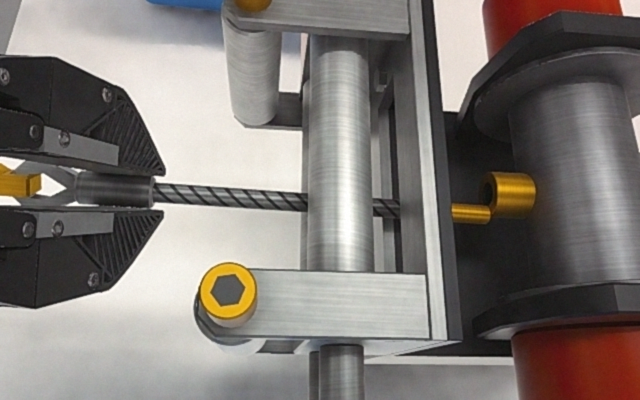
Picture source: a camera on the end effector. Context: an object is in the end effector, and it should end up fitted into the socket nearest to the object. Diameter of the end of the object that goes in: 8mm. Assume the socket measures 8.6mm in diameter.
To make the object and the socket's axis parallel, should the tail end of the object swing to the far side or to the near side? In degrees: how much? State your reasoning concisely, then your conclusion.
Leading end at [487, 215]
50 mm back along its center line: [376, 207]
If it were straight, that would be at [374, 210]
The difference has a component of 1.8 px to the near side
At about 0.47 px/mm, that's 1.8 / 0.47 = 3.8 mm
Its tail end leans asin(3.8 / 50) = 4° that way, so its leading end points to the far side
Answer: Far side, 4°
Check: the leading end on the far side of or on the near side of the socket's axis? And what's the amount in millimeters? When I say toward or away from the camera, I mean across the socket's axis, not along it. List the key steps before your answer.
Leading end at [487, 215], socket at [487, 194]
Gap along the axis ≈ 0.5 mm
Pushed straight in, it lands at [488, 215]
Its miss has a component of 1.5 px to the near side
Scale that way ≈ 0.96 px/mm
Offset = 1.5 / 0.96 = 1.6 mm
Answer: Near side, 1.6 mm
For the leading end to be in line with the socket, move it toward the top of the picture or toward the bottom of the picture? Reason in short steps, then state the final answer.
Leading end at [487, 215], socket at [487, 194]
Gap along the axis ≈ 0.5 mm
Pushed straight in, it lands at [488, 215]
Its miss has a component of 20.5 px toward the bottom of the picture
Scale that way ≈ 2.28 px/mm
Offset = 20.5 / 2.28 = 9.0 mm
Answer: Up
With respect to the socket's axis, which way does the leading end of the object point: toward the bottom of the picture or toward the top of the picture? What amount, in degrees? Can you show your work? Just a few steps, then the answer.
Leading end at [487, 215]
50 mm back along its center line: [376, 207]
If it were straight, that would be at [374, 210]
The difference has a component of 2.9 px toward the top of the picture
At about 2.36 px/mm, that's 2.9 / 2.36 = 1.2 mm
Its tail end leans asin(1.2 / 50) = 1° that way, so its leading end points toward the bottom of the picture
Answer: Down, 1°
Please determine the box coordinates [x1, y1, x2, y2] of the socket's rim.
[483, 183, 492, 205]
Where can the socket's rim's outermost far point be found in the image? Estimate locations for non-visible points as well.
[483, 194]
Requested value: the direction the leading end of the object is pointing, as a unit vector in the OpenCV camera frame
[0.98, 0.07, 0.17]
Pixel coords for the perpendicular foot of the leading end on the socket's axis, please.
[486, 194]
